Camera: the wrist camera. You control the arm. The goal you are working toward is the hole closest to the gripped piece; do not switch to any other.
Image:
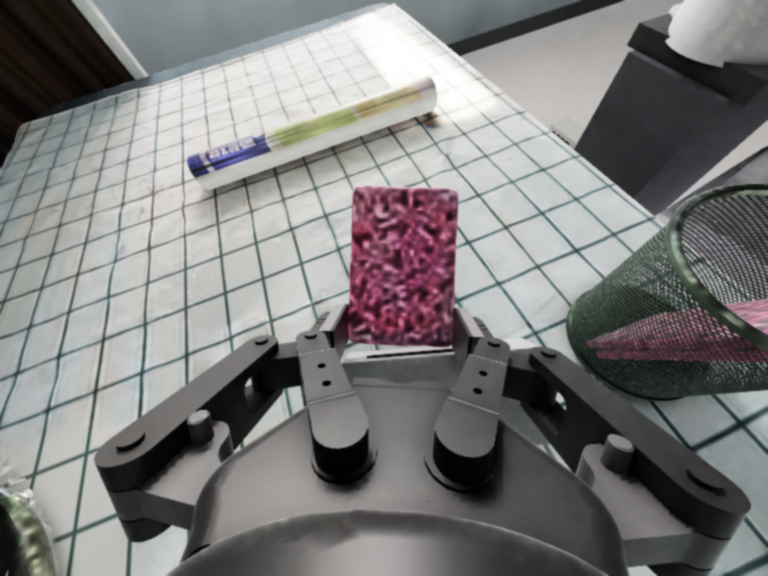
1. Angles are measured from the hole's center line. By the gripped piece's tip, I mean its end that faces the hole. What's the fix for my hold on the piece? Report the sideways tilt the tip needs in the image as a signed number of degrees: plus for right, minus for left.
7.4°
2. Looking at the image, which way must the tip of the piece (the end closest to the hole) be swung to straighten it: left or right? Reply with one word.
right
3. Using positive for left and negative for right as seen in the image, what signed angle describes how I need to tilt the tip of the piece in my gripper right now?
-7.4°
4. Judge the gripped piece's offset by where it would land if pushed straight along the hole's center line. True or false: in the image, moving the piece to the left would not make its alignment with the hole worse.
False
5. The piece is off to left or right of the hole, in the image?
Left
